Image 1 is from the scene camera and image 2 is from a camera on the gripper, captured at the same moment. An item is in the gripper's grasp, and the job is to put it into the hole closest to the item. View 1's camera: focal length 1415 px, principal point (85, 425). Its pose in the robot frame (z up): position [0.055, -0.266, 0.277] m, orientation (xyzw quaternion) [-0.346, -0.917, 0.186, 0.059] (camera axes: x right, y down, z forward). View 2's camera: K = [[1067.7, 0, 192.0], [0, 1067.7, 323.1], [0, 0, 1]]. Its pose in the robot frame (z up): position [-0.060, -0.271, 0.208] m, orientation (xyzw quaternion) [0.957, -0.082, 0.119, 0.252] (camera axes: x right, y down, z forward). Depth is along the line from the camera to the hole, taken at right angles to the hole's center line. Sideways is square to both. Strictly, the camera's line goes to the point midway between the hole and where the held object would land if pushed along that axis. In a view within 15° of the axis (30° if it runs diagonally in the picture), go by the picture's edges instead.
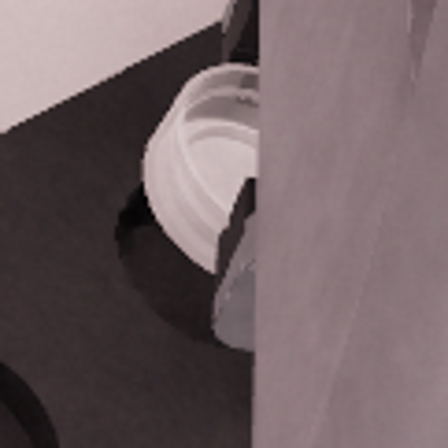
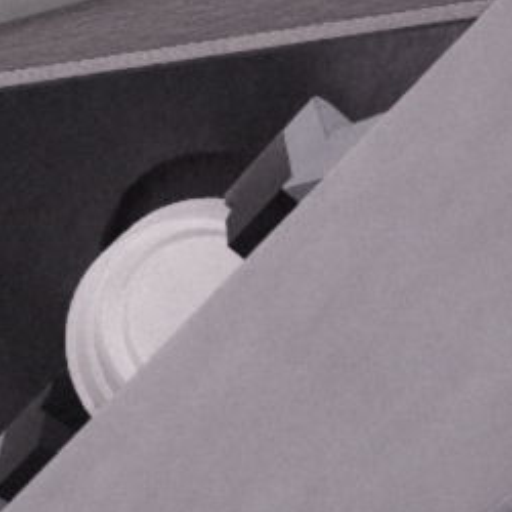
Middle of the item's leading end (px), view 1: (235, 203)
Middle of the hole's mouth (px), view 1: (211, 260)
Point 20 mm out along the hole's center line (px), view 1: (276, 181)
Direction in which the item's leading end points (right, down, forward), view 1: [-0.41, 0.46, 0.79]
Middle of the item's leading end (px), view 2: (216, 319)
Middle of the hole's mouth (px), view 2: (217, 270)
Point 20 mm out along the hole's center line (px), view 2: (193, 323)
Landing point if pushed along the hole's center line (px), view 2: (229, 286)
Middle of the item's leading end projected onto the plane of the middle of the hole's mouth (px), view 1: (196, 251)
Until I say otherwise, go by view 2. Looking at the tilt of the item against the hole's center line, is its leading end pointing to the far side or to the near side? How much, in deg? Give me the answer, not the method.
1° to the far side
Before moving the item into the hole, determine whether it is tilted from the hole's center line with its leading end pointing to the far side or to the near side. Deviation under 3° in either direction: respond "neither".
neither
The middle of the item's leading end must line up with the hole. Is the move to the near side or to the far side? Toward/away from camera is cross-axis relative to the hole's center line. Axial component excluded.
Near side
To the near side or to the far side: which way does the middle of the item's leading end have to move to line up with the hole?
Near side
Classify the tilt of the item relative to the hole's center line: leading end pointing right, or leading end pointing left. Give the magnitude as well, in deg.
1° right
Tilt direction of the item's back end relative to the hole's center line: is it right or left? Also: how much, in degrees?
1° left
